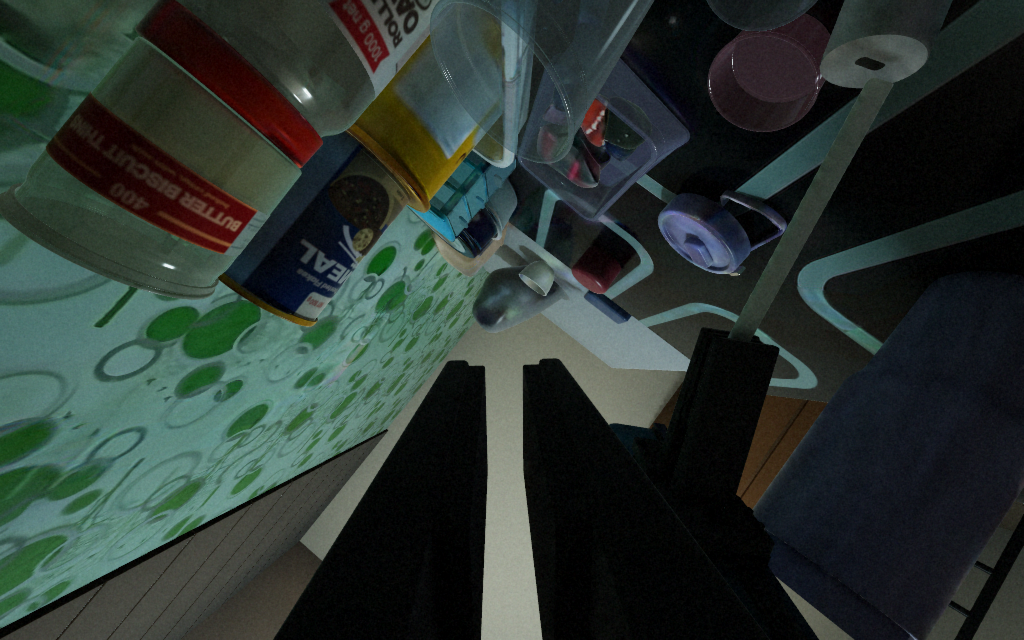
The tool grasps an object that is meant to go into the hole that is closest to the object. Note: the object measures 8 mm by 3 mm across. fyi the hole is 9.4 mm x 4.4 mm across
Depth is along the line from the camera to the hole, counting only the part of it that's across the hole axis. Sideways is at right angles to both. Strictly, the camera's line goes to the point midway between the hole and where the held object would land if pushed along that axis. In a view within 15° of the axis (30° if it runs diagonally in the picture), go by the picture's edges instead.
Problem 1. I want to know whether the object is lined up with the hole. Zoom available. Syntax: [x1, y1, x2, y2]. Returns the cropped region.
[830, 30, 1000, 200]
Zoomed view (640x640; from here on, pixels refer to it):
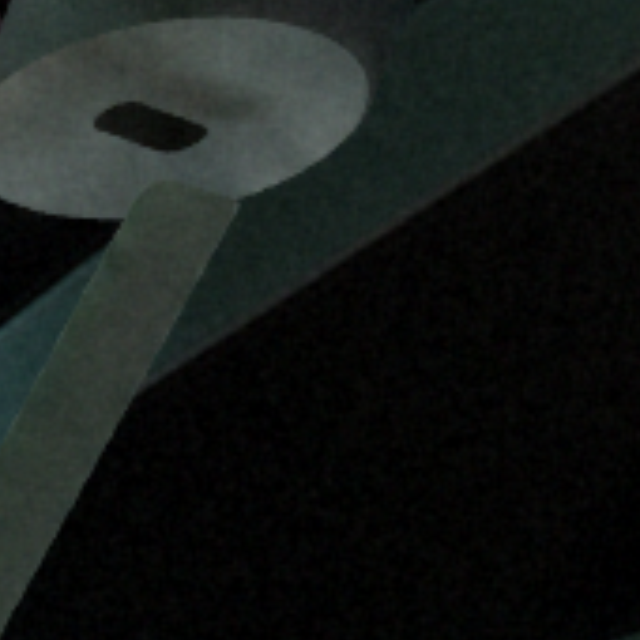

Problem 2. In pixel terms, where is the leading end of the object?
(189, 196)

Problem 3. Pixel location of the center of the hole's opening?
(149, 127)

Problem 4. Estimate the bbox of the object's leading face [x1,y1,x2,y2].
[141, 179, 238, 214]

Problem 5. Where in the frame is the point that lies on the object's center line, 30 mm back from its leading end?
(12, 518)

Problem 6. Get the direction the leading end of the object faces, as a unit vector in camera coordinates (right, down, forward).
[0.36, -0.91, -0.22]

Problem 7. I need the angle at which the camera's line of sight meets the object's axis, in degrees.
63 degrees

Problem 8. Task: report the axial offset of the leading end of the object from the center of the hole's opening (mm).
7.4 mm

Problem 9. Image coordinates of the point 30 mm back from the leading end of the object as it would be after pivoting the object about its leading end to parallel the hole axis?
(59, 515)

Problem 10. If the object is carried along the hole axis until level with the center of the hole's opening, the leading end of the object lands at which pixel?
(222, 116)

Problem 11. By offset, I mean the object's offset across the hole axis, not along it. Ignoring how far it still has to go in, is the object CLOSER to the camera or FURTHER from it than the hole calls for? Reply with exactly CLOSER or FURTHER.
CLOSER

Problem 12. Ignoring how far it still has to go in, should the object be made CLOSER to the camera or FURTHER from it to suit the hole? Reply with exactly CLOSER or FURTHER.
FURTHER

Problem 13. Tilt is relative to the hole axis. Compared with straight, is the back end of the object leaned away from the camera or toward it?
Away from the camera

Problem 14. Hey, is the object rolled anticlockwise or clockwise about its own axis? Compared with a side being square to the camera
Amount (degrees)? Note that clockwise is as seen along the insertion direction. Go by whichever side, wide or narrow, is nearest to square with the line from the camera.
clockwise, 23 degrees

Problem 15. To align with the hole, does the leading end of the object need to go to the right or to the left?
left

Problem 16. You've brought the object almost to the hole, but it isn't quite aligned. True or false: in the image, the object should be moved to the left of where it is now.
True

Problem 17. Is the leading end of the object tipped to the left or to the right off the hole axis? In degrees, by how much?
right, 7 degrees

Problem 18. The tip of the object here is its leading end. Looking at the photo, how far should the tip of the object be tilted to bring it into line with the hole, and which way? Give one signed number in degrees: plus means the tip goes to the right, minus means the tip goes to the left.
-7°
